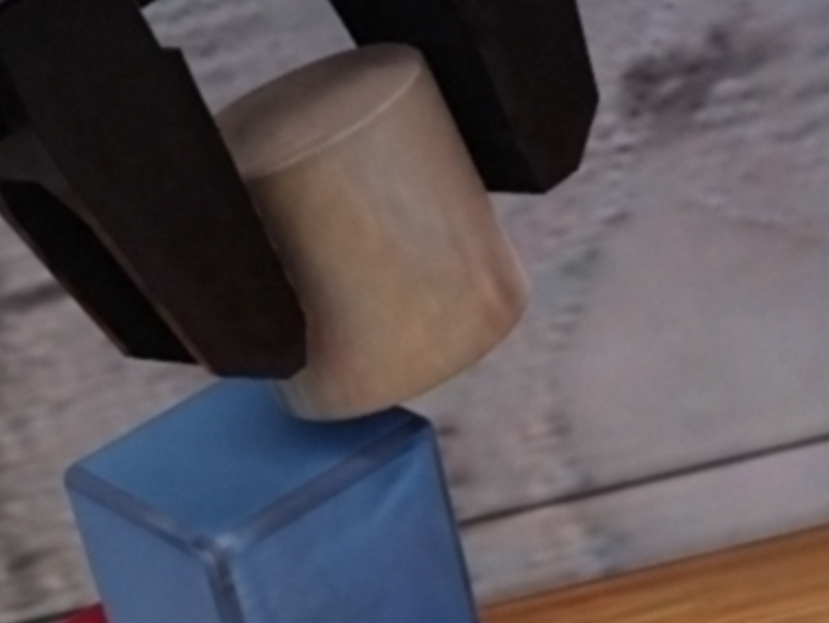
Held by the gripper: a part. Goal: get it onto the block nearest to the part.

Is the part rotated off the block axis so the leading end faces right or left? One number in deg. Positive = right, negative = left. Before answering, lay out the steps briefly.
Leading end at (405, 346)
20 mm back along its center line: (326, 185)
If it were straight, that would be at (365, 179)
The difference has a component of 38.7 px left
At about 9.71 px/mm, that's 38.7 / 9.71 = 4.0 mm
Its top leans asin(4.0 / 20) = 12° that way, so its leading end points right
Answer: 12
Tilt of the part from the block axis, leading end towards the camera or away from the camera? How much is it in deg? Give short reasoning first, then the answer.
If it were straight, the part would be seen about 62° from end-on
It's seen about 68° from end-on
Its top leans 68 - 62 = 6° away from the camera, so its leading end points towards the camera
Answer: towards, 6°
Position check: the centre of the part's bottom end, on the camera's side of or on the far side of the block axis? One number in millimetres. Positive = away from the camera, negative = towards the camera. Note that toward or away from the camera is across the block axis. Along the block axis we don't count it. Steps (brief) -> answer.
Leading end at (405, 346), block at (242, 441)
Gap along the axis ≈ 4.0 mm
Pushed straight on, it lands at (413, 378)
Its miss has a component of 18.7 px away from the camera
Scale that way ≈ 4.59 px/mm
Offset = 18.7 / 4.59 = 4.1 mm
Answer: 4.1
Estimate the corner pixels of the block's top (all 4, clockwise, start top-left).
(54, 467), (273, 341), (437, 414), (208, 553)
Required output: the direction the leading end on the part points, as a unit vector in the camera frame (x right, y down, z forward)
[0.42, 0.82, 0.38]
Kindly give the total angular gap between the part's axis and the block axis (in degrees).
13°
